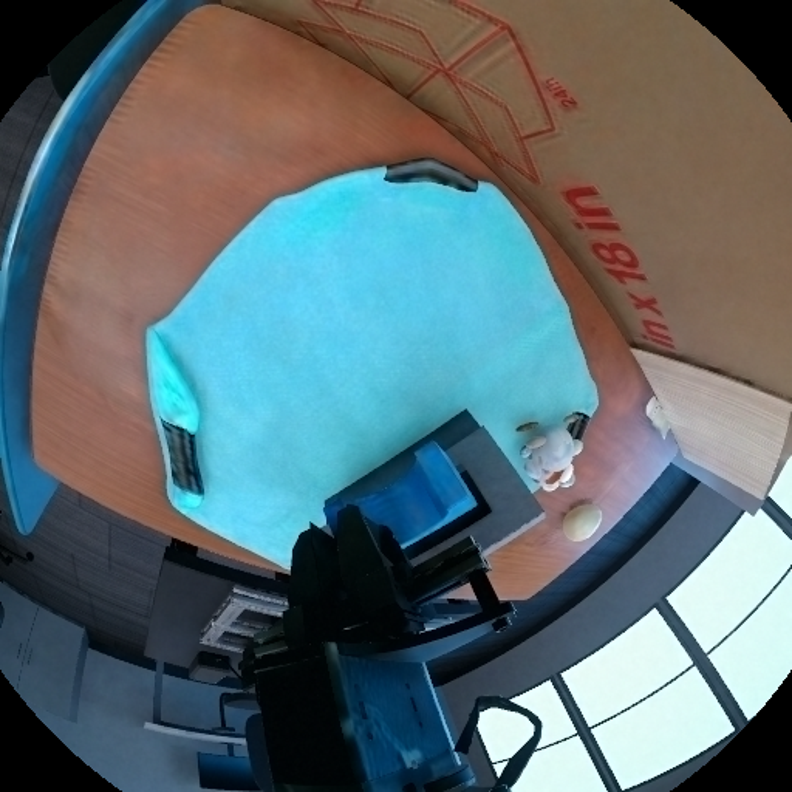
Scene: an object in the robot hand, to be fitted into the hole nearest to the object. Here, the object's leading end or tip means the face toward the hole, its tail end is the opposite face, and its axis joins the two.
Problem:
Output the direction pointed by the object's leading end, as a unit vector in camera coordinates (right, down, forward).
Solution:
[0.34, 0.42, 0.84]
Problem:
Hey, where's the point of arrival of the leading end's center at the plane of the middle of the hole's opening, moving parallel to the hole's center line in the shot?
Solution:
(417, 514)
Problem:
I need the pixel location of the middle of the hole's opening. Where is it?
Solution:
(425, 518)
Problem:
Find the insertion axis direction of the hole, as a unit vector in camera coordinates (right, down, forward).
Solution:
[0.42, 0.50, 0.76]
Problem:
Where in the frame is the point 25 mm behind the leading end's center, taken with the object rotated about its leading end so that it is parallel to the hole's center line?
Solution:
(389, 499)
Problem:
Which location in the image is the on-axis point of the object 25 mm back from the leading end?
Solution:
(393, 505)
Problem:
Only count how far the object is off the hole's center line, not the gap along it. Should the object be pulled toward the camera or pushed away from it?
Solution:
pulled
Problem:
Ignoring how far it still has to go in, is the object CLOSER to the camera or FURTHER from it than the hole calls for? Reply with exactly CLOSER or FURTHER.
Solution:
FURTHER
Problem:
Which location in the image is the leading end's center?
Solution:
(411, 511)
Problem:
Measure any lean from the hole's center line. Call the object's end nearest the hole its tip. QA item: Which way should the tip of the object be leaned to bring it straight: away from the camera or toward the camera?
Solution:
The tip should be leaned 7° toward the camera.
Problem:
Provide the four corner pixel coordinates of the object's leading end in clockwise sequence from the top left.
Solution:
(351, 514), (448, 456), (478, 504), (374, 564)
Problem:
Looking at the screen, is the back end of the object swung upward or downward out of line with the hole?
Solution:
downward
